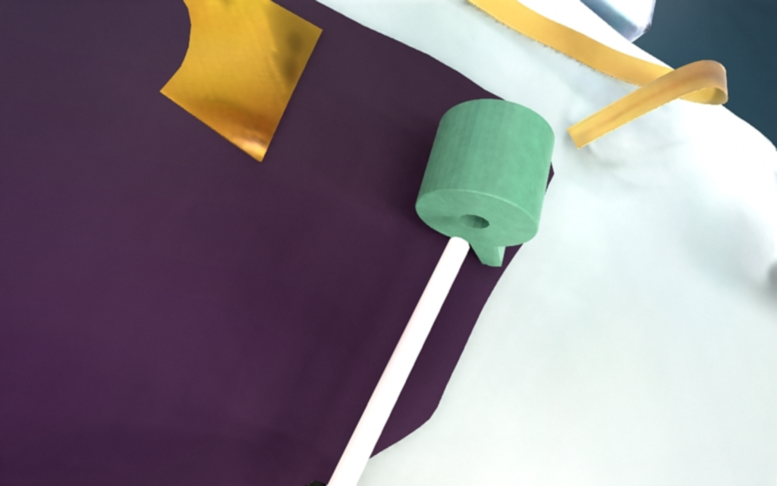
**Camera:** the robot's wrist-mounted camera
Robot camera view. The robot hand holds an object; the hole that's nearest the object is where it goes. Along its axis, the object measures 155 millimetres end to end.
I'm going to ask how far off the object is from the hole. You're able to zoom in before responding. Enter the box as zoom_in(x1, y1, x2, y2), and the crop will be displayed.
zoom_in(400, 190, 520, 310)
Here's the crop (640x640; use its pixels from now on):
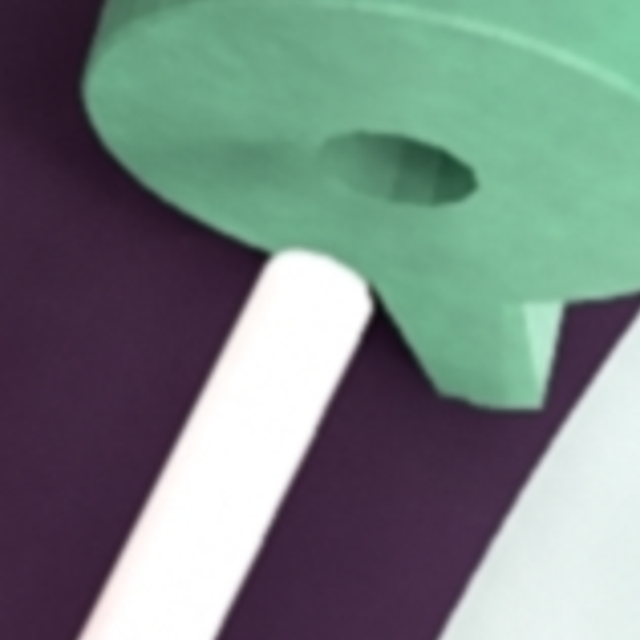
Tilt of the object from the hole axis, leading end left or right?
Right
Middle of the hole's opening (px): (396, 169)
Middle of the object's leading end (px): (324, 275)
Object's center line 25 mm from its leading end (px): (182, 565)
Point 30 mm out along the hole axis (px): (306, 537)
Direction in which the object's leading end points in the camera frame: [0.46, -0.84, 0.29]
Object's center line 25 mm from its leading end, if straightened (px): (245, 590)
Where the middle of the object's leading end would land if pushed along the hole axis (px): (353, 157)
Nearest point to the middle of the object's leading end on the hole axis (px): (367, 287)
